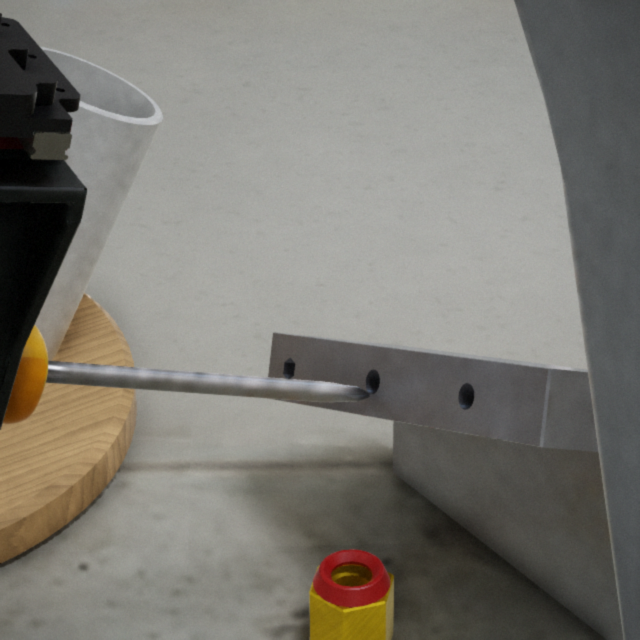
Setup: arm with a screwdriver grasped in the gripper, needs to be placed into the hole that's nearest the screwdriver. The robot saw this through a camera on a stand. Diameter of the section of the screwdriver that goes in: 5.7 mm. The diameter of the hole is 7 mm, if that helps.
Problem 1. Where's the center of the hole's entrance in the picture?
(372, 381)
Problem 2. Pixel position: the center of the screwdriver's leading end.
(369, 395)
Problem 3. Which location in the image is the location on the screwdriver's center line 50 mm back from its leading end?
(211, 383)
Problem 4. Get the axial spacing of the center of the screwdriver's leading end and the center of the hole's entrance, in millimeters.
0 mm
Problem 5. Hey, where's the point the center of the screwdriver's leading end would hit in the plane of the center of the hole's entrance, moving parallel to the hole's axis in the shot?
(370, 395)
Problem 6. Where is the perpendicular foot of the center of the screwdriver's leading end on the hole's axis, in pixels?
(371, 381)
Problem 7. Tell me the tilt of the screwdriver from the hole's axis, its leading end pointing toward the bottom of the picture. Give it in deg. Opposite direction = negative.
-1
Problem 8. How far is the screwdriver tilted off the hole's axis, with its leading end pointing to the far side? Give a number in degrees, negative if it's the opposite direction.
-2
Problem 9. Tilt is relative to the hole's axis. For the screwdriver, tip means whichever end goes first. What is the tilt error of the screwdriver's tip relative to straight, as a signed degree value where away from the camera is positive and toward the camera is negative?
-2°
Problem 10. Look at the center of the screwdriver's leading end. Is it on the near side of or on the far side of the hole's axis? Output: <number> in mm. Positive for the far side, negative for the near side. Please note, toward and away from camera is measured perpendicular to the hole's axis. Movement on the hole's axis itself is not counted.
0
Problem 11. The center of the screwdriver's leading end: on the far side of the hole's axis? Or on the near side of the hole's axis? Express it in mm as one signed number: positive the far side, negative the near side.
0
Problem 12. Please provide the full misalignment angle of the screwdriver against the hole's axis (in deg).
2 degrees
